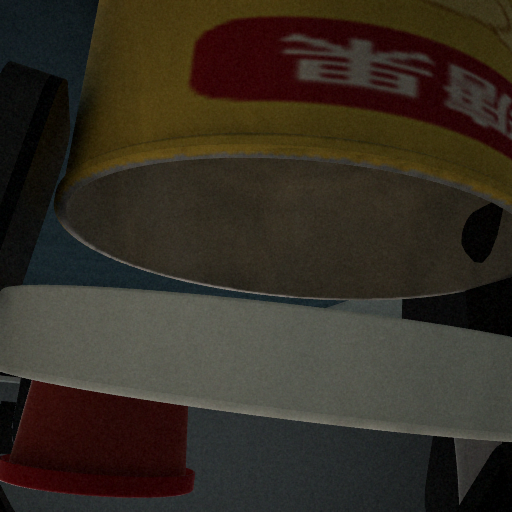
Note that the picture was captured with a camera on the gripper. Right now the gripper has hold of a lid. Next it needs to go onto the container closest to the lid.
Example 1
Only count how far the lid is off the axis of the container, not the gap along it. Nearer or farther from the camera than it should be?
nearer
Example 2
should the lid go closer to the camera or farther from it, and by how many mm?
farther from the camera, 5 mm
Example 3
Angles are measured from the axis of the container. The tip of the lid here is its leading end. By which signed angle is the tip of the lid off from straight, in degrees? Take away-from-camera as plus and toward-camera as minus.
-4.6°
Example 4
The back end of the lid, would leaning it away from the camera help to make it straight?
No
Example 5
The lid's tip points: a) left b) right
b
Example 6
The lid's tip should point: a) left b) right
a
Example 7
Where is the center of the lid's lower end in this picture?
[283, 331]
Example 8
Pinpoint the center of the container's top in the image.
[292, 253]
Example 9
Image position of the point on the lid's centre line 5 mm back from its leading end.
[279, 367]
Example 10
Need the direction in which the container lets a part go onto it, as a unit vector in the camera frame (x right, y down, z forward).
[0.10, -0.96, 0.26]
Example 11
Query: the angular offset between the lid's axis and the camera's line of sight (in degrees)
86.5°
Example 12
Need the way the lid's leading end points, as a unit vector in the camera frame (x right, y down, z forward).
[0.12, -0.98, 0.18]
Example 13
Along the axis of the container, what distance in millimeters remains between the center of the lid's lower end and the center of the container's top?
13 mm
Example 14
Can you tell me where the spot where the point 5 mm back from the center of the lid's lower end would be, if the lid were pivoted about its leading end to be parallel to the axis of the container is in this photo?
[280, 367]
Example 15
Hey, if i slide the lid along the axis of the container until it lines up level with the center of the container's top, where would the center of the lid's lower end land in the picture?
[290, 244]
